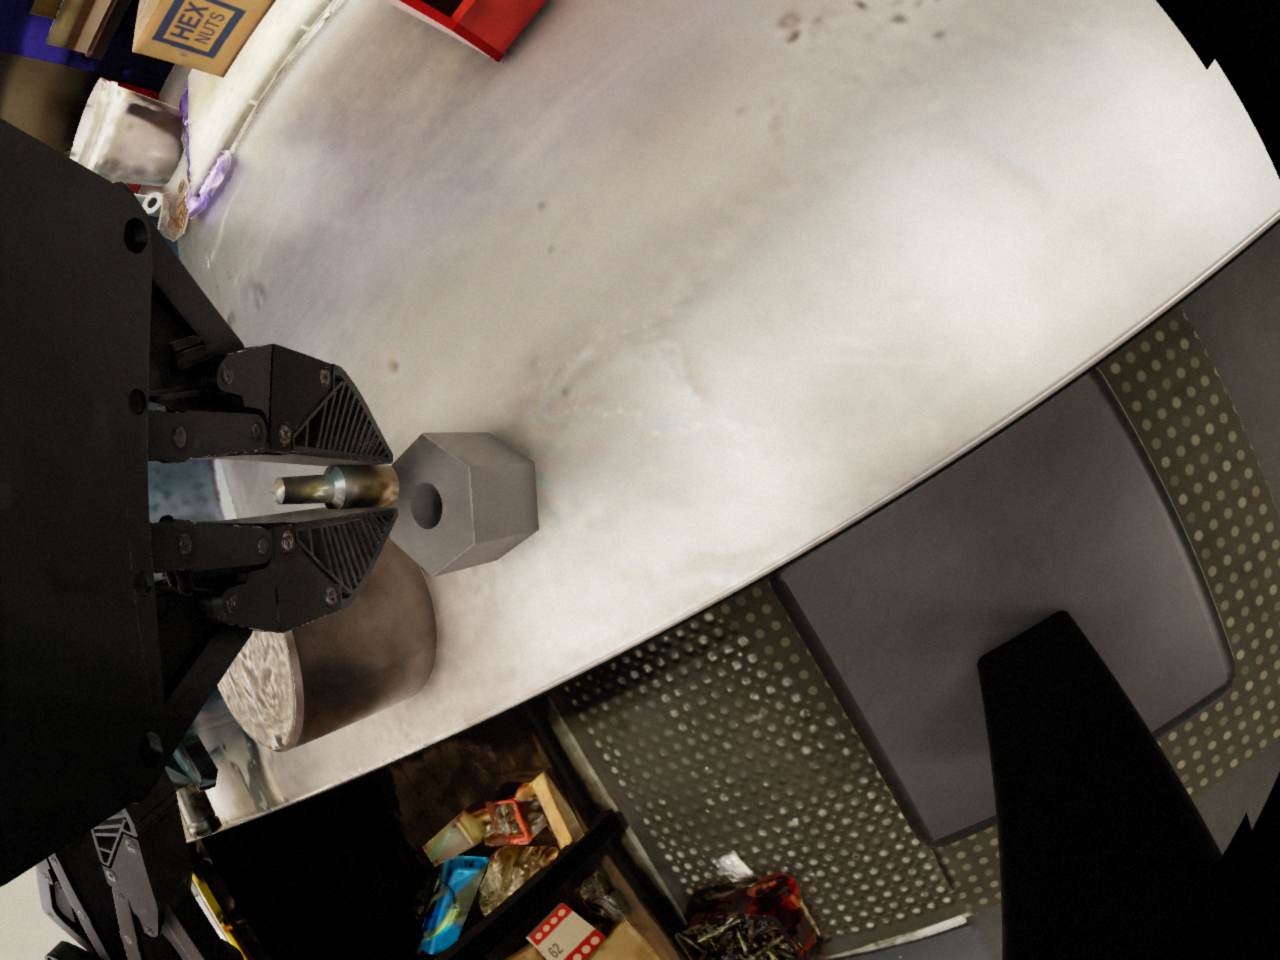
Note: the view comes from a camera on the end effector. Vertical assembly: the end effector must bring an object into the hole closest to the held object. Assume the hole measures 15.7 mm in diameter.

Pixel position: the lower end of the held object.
[385, 486]

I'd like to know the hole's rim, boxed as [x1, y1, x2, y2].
[410, 481, 442, 529]

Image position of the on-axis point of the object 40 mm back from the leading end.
[283, 490]

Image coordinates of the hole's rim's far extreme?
[410, 507]

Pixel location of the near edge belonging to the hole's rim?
[442, 504]

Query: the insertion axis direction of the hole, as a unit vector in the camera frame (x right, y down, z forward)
[0.45, -0.07, 0.89]

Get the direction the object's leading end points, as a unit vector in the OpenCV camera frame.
[0.48, -0.03, 0.88]

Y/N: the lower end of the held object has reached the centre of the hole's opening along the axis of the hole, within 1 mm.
No

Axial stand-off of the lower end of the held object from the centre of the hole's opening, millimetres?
6 mm

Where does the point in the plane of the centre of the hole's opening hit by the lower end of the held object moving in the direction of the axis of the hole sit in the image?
[398, 484]

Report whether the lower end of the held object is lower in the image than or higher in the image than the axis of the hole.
Higher

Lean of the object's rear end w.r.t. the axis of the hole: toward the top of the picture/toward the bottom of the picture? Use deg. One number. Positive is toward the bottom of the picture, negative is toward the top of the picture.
-2

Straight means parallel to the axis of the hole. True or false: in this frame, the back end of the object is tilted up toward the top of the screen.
True

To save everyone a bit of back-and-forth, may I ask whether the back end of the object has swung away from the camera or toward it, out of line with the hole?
Away

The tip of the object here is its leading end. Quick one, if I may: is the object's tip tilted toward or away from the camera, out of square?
Toward

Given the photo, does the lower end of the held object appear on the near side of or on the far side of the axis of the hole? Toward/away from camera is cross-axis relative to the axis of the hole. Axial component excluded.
Far side
